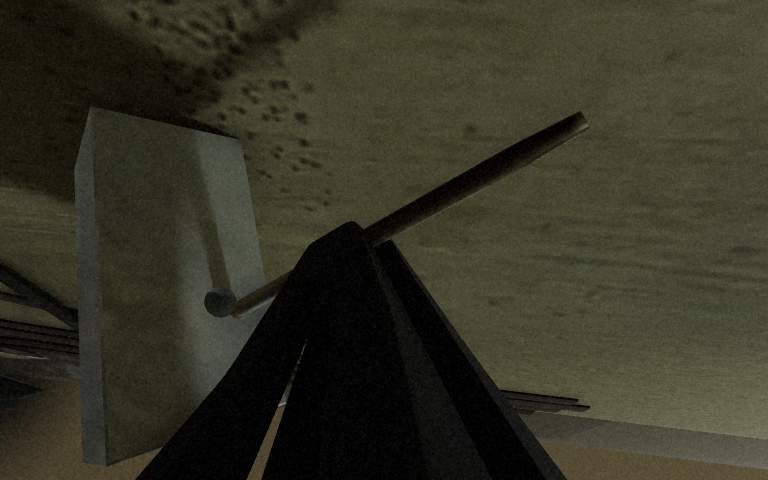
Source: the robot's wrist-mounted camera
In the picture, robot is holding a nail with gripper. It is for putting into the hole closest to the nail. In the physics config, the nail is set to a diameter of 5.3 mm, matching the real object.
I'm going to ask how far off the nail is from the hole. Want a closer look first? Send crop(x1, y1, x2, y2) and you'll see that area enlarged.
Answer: crop(200, 280, 320, 400)
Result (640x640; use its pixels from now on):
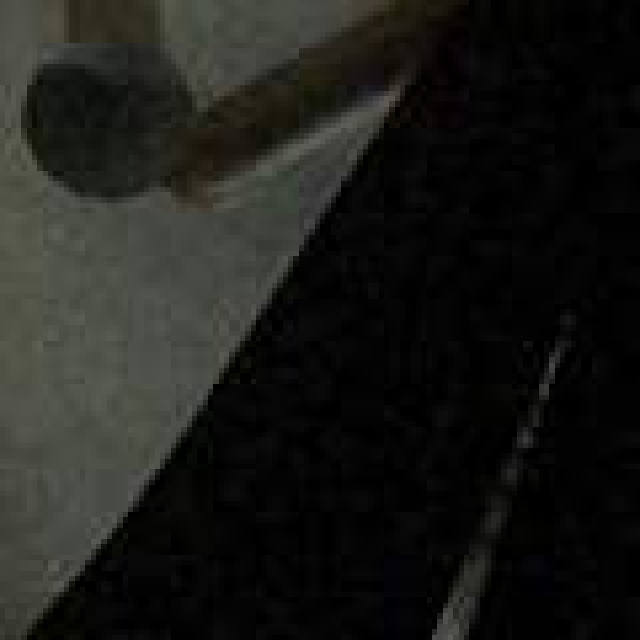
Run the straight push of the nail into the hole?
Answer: Not yet. Tilt the nail's tail end 11 deg to the left and 9 deg toward the bottom of the picture, pivoting on its leading end. Move the nail 3.5 mm to the left and 2.8 mm toward the top of the picture. Then push it straight in.
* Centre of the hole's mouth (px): (112, 116)
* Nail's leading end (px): (188, 167)
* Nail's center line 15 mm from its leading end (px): (375, 64)
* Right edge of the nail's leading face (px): (231, 182)
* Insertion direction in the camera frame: [-0.68, 0.37, 0.64]
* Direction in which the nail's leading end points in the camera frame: [-0.80, 0.43, 0.43]
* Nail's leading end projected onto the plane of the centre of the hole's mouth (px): (165, 181)
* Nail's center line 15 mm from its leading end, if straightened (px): (317, 92)
